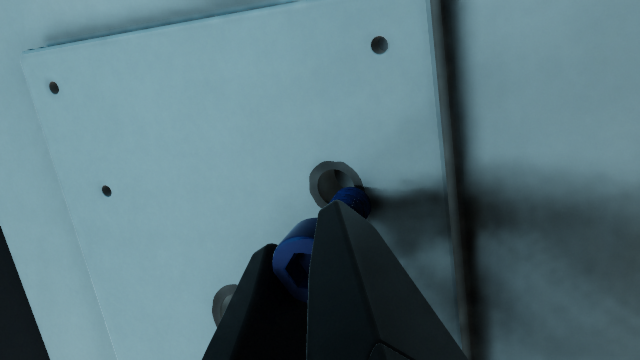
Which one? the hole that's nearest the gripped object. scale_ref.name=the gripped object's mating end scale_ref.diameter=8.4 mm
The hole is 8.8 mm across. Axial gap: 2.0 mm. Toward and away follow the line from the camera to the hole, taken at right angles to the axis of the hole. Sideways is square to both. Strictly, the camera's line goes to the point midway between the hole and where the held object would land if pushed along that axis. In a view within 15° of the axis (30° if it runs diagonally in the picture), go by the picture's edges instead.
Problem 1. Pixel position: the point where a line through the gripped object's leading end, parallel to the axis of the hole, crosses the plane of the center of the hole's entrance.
(355, 200)

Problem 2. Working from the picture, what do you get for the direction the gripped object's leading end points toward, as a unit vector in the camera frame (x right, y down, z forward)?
[0.33, -0.34, 0.88]

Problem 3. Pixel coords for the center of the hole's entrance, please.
(335, 188)

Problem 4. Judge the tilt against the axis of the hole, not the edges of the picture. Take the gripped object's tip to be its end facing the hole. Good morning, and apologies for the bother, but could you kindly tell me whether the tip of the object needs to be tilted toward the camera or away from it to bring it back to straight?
Toward

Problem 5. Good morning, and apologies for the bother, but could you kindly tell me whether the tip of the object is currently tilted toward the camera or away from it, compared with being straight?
Away

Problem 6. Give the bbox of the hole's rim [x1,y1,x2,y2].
[317, 169, 354, 207]

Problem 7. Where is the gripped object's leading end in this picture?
(352, 203)

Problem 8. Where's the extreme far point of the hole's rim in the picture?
(323, 200)

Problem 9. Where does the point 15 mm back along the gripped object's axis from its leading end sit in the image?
(330, 234)

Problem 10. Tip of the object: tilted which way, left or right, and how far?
3° to the left

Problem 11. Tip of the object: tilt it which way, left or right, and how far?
3° to the right
